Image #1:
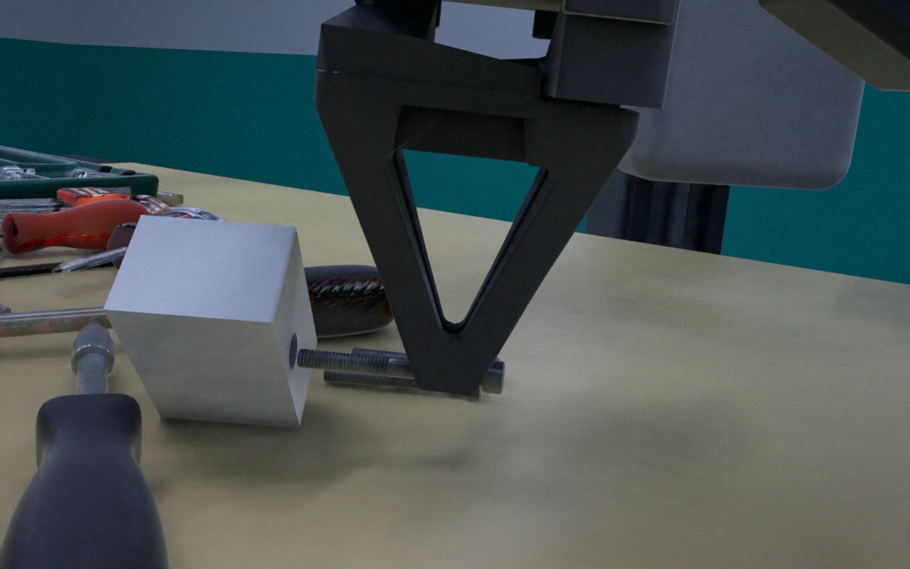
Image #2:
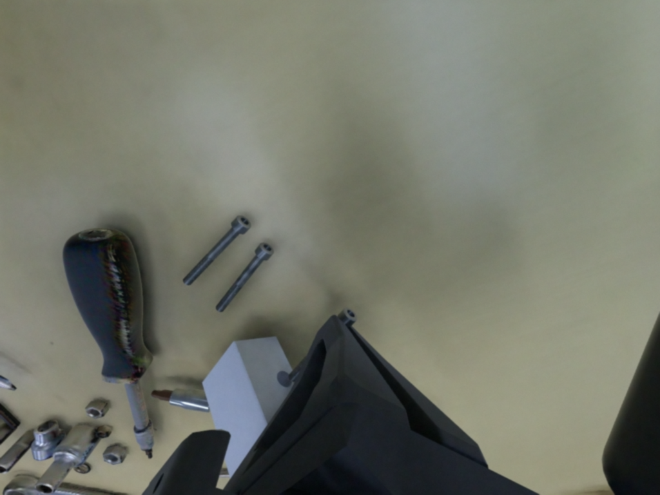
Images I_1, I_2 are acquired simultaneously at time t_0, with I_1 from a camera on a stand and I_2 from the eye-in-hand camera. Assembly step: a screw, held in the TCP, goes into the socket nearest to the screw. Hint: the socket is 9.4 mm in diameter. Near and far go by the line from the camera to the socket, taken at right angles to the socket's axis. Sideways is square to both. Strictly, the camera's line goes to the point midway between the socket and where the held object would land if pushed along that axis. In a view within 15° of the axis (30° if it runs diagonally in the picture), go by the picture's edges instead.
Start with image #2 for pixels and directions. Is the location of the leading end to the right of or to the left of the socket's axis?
right
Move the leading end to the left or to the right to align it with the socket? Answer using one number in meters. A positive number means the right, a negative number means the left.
-0.003
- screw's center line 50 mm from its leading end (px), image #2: (348, 315)
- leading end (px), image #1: (298, 357)
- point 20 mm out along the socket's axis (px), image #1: (371, 357)
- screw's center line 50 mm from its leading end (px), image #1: (496, 377)
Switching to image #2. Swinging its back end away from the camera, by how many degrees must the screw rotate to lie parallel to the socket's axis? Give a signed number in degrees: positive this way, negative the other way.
-1
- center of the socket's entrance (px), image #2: (284, 378)
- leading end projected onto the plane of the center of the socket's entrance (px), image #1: (290, 357)
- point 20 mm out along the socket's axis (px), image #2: (305, 356)
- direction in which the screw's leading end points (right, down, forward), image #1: [-1.00, -0.10, 0.01]
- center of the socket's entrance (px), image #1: (293, 351)
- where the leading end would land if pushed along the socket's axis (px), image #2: (289, 380)
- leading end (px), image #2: (291, 378)
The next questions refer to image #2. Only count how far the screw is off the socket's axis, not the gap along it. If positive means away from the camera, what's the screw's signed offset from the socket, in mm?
+2 mm
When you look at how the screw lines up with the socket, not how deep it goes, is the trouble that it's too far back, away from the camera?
Yes
